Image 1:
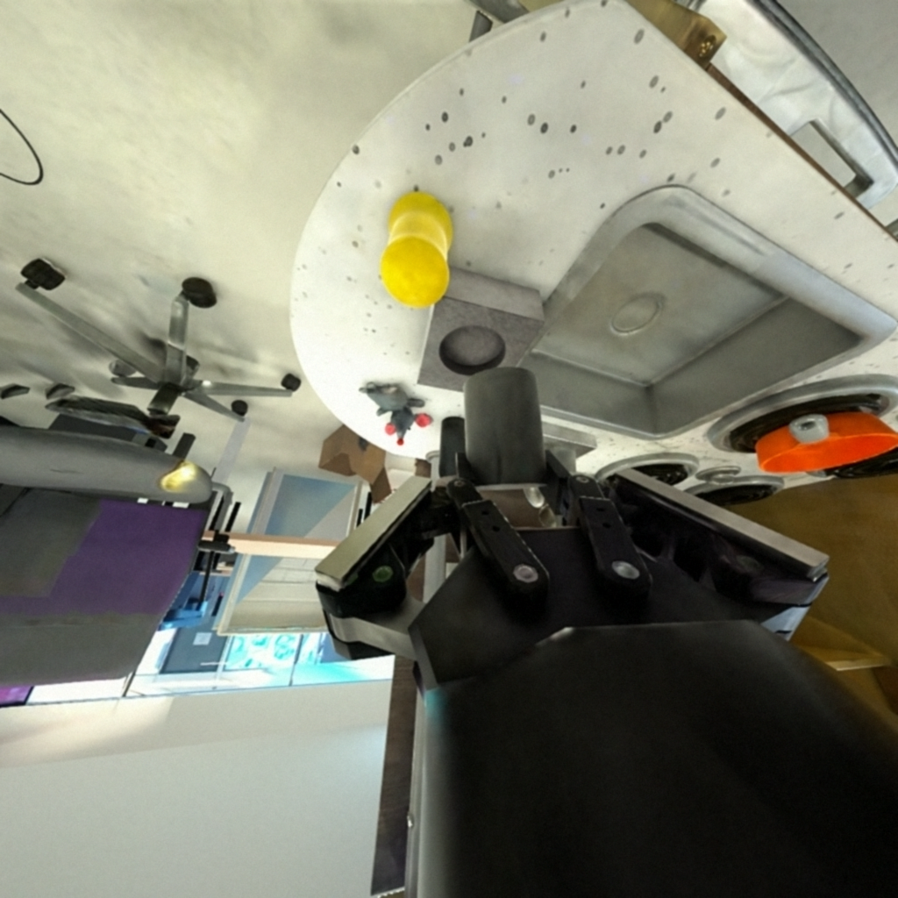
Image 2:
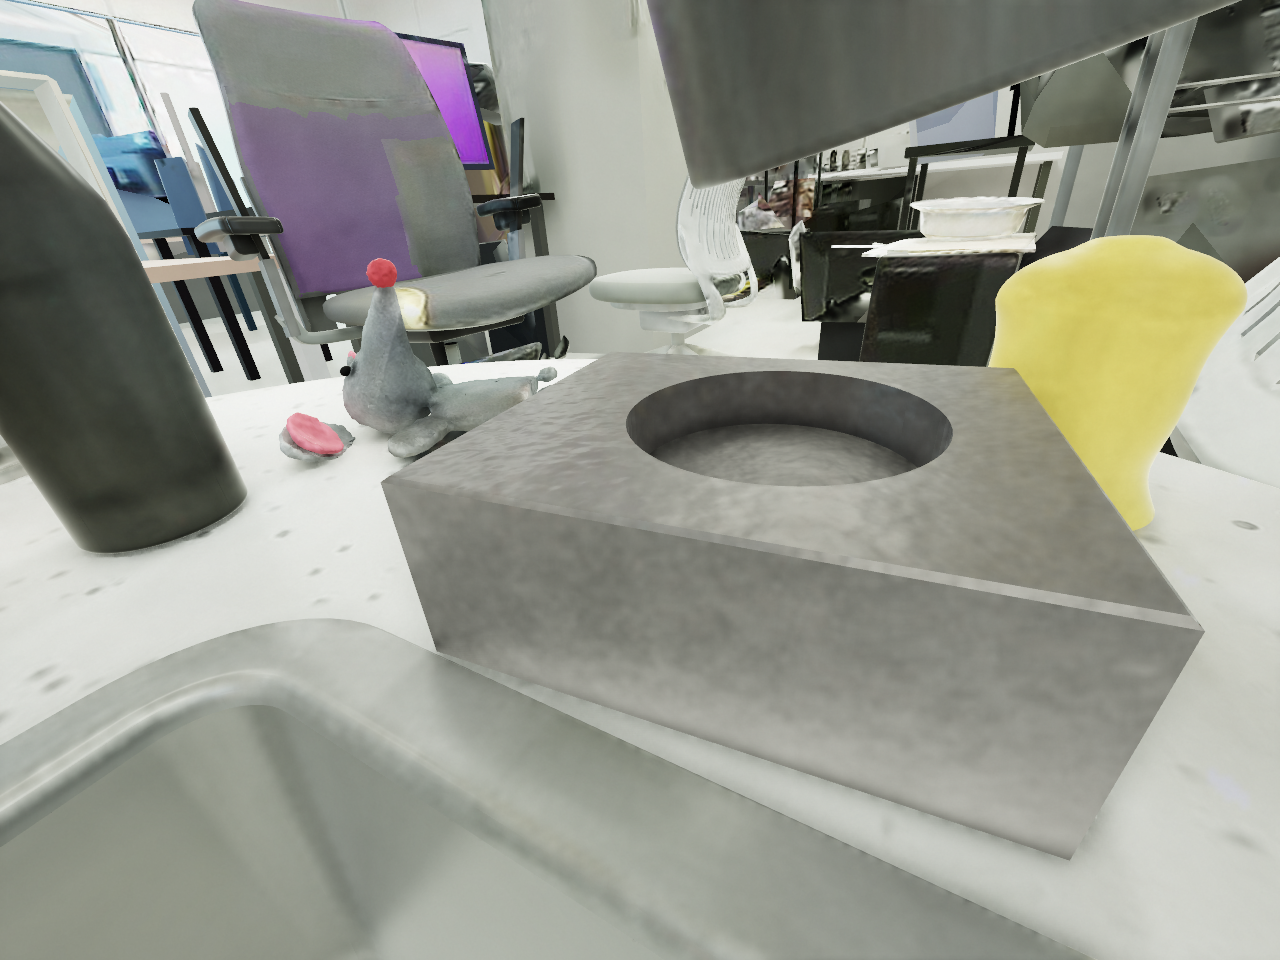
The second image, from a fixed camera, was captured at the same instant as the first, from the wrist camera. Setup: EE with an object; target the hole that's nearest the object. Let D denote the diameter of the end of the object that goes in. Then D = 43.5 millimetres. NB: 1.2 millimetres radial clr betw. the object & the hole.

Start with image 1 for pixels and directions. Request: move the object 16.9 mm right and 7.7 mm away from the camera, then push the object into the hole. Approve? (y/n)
No. That move goes the wrong way. Tilt the object's back end 15 degrees towards the camera, pivoting on its leading end. Move the object 16.9 mm left and 7.7 mm away from the camera. Then slide it straight in.
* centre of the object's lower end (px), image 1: [499, 384]
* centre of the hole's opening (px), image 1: [472, 353]
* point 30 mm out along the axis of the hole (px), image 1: [472, 387]
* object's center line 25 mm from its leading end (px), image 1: [502, 424]
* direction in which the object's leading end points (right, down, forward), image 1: [-0.03, -0.98, 0.21]
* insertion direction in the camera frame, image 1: [0.04, -0.89, 0.45]
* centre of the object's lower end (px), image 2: [929, 104]
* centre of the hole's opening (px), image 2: [777, 413]
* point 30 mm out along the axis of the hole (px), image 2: [792, 183]
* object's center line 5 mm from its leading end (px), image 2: [926, 35]
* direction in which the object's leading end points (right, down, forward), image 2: [0.31, 0.83, 0.46]
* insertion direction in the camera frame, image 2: [0.06, 0.89, 0.46]
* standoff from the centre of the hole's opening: 34.8 mm
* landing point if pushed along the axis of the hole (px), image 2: [872, 459]
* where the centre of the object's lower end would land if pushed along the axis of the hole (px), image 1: [497, 342]
